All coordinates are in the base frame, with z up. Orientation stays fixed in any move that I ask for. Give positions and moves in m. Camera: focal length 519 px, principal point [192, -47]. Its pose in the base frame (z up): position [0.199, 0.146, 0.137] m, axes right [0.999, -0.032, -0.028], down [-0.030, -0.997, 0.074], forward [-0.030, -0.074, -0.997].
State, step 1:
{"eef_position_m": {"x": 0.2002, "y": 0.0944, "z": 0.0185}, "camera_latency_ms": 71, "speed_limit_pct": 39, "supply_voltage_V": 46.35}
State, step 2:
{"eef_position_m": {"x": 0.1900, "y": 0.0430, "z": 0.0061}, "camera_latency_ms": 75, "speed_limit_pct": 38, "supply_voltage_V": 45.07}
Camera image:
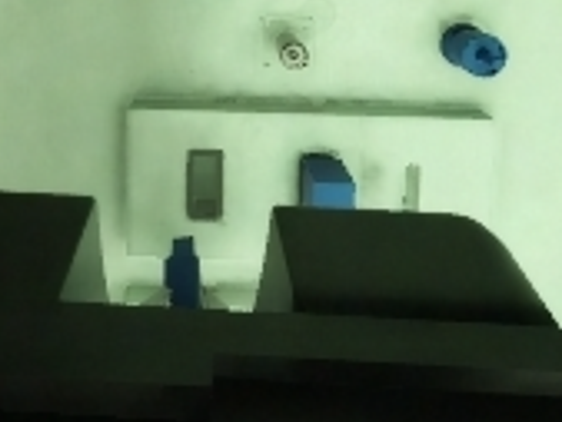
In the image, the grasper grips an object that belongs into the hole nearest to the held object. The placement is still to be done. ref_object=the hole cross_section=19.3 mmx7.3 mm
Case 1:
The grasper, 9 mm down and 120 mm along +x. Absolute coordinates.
{"x": 0.3100, "y": 0.0430, "z": -0.0029}
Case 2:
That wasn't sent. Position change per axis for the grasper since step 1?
{"x": -0.0102, "y": -0.0514, "z": -0.0124}
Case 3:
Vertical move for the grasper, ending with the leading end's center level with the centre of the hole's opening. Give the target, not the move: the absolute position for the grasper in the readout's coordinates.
{"x": 0.1900, "y": 0.0430, "z": -0.0084}
